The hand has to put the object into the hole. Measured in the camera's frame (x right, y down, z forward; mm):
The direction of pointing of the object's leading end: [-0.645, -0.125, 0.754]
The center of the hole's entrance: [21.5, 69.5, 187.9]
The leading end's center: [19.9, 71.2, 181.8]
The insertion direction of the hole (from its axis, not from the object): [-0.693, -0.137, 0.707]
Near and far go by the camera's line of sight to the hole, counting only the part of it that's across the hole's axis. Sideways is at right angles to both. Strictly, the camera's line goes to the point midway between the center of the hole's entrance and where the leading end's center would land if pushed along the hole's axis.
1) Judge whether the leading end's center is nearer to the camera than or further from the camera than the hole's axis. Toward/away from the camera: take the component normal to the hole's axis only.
Nearer
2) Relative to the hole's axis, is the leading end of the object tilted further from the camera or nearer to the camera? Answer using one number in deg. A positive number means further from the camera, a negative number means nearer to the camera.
4
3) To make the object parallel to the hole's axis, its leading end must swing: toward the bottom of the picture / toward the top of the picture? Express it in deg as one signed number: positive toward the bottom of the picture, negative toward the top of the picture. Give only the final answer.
1
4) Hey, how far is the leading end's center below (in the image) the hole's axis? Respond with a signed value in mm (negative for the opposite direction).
3.9
